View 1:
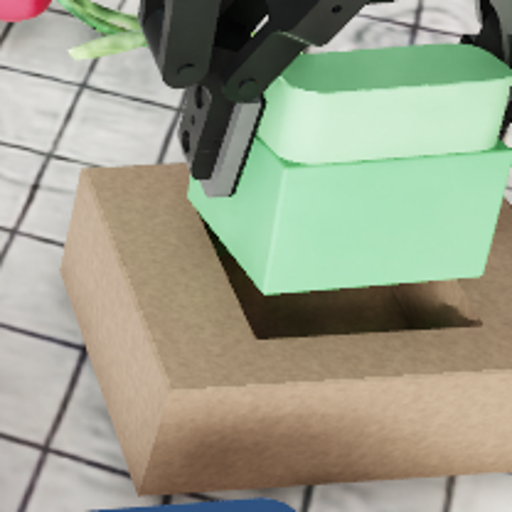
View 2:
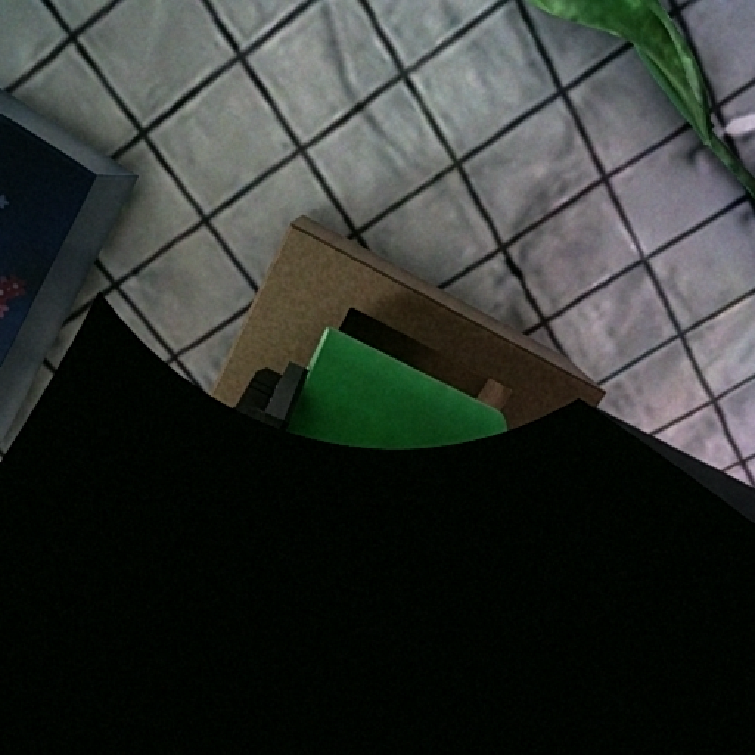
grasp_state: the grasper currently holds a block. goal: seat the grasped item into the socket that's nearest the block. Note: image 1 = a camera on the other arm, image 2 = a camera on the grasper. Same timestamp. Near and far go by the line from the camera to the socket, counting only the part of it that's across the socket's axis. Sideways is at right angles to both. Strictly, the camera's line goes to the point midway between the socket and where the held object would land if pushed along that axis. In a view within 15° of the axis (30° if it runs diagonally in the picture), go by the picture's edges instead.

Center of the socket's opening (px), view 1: [329, 256]
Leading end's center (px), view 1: [327, 235]
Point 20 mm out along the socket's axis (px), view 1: [349, 203]
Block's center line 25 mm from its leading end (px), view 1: [342, 155]
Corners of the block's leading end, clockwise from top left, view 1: [186, 197], [383, 181], [484, 276], [262, 295]
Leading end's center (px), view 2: [368, 445]
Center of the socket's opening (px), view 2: [389, 426]
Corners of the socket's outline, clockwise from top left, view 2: [350, 306], [513, 390], [422, 530], [269, 460]
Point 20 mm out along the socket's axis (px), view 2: [392, 450]
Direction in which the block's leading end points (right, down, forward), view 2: [-0.12, -0.11, 0.99]
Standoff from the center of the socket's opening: 12.8 mm
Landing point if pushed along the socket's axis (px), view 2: [368, 429]
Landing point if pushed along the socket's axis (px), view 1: [314, 268]
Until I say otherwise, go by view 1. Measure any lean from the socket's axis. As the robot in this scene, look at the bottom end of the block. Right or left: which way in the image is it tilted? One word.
right
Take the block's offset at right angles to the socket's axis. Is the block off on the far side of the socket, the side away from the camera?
No
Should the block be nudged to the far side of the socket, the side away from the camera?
Yes
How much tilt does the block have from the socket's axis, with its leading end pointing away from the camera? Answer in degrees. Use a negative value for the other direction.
-11
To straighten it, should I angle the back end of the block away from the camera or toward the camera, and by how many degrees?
Toward the camera, 11 degrees
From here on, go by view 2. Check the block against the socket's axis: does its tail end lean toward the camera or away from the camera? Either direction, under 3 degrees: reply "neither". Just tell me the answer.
Toward
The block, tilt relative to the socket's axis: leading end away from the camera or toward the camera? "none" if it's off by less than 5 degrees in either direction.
Away
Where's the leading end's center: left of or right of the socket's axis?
Left
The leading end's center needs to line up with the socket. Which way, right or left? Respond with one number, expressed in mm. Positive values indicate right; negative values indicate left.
+8.0
